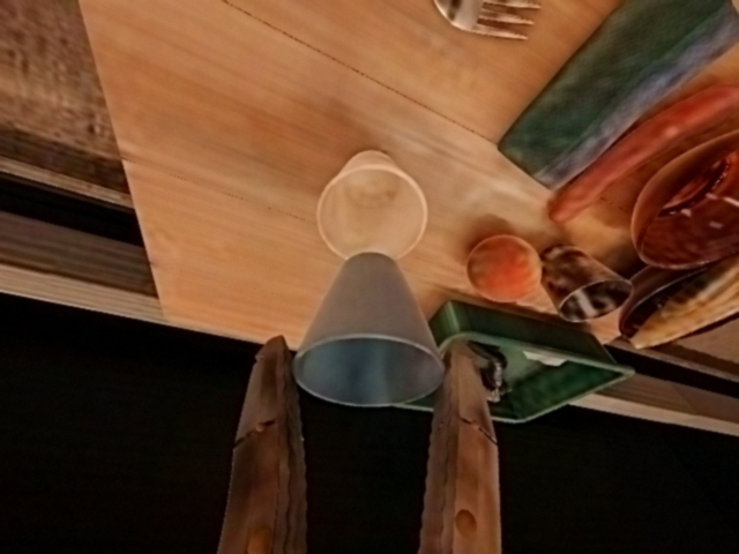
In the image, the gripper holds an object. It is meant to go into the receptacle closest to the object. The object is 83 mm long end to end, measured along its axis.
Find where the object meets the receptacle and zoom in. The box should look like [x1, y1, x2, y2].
[250, 80, 570, 400]
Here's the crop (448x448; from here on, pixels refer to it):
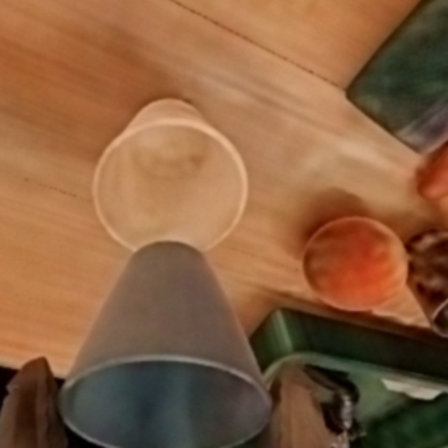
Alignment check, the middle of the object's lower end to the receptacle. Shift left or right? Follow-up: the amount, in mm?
right, 1.3 mm
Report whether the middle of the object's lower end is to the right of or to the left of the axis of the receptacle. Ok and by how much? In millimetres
left, 1.3 mm
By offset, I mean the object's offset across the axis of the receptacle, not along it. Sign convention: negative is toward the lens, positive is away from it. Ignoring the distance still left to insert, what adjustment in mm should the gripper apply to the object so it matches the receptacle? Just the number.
-28.1
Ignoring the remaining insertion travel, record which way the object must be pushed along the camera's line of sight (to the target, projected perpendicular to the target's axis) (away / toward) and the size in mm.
Toward, 28.1 mm
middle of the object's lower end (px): (168, 273)
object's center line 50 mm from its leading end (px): (166, 347)
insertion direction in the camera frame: [0.00, -0.67, 0.74]
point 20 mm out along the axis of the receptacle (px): (170, 219)
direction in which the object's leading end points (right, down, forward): [0.02, -0.68, 0.74]
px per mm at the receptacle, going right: 1.7
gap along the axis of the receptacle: 32.5 mm
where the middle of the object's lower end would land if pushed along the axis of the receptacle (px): (168, 239)
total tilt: 1°
